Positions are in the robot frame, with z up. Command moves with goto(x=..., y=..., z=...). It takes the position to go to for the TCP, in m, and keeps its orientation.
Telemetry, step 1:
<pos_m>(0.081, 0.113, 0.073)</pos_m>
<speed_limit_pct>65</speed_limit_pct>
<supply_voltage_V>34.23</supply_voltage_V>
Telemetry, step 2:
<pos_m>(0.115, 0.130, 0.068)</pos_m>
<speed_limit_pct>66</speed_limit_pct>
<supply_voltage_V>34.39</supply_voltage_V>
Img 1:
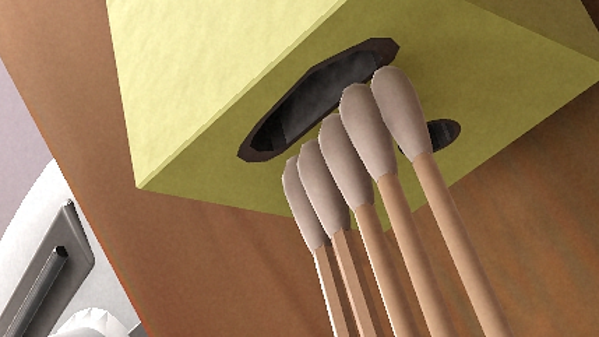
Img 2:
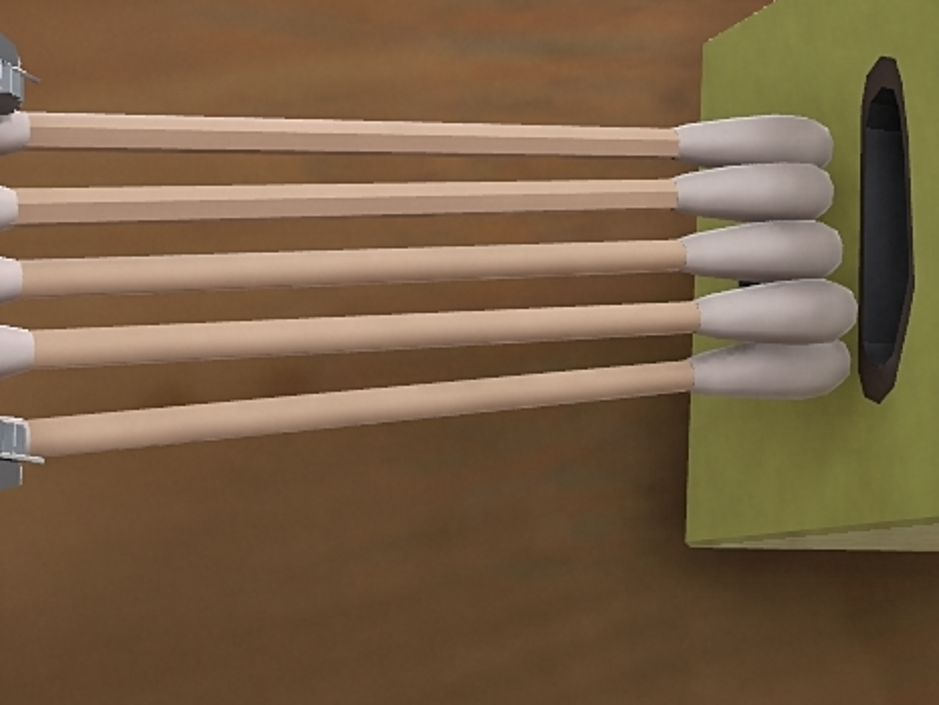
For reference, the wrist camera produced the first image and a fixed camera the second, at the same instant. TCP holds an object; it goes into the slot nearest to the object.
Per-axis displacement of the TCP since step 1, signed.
(0.034, 0.017, -0.005)
